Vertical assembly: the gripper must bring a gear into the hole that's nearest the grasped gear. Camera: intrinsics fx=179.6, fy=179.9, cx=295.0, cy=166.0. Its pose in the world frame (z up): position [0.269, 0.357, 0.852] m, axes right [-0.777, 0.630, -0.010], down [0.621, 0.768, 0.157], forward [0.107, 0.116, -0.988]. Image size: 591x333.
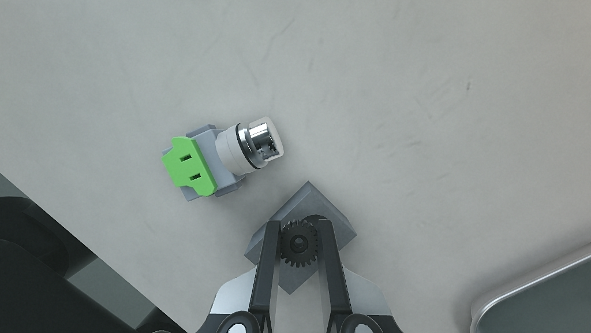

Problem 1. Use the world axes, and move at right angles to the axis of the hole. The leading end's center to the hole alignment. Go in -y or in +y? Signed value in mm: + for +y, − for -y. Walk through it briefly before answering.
Move right ≈ 9.9 mm, along [-0.84, 0.54, 0.00]
Move away from the camera ≈ 3.8 mm, along [0.54, 0.84, 0.00]
y: 9.9 × 0.54 + 3.8 × 0.84 = 8.5 mm
=> 8.5

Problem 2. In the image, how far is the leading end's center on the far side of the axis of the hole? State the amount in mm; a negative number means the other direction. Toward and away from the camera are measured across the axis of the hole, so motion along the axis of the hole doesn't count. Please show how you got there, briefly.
Leading end at (298, 238), hole at (315, 232)
Gap along the axis ≈ 11.9 mm
Pushed straight in, it lands at (298, 228)
Its miss has a component of 5.7 px towards the camera
Scale that way ≈ 1.5 px/mm
Offset = 5.7 / 1.5 = 3.8 mm
=> -3.8

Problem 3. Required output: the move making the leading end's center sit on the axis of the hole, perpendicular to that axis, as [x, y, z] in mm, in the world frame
[-6.2, 8.6, 0.0]

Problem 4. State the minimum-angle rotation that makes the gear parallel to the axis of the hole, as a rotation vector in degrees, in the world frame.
[-15, 12, 0]

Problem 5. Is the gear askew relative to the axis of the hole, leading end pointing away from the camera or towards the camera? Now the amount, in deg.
19 degrees away

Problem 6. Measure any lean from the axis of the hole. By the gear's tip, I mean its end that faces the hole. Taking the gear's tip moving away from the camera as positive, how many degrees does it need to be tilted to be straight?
-19°

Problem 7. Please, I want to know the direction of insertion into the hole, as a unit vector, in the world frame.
[0.00, 0.00, -1.00]
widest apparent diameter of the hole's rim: 38 px
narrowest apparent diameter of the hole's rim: 35 px
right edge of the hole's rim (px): (333, 230)
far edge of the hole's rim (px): (316, 249)
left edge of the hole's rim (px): (296, 234)
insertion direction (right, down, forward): [0.01, -0.16, 0.99]
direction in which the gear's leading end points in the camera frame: [0.01, 0.17, 0.99]
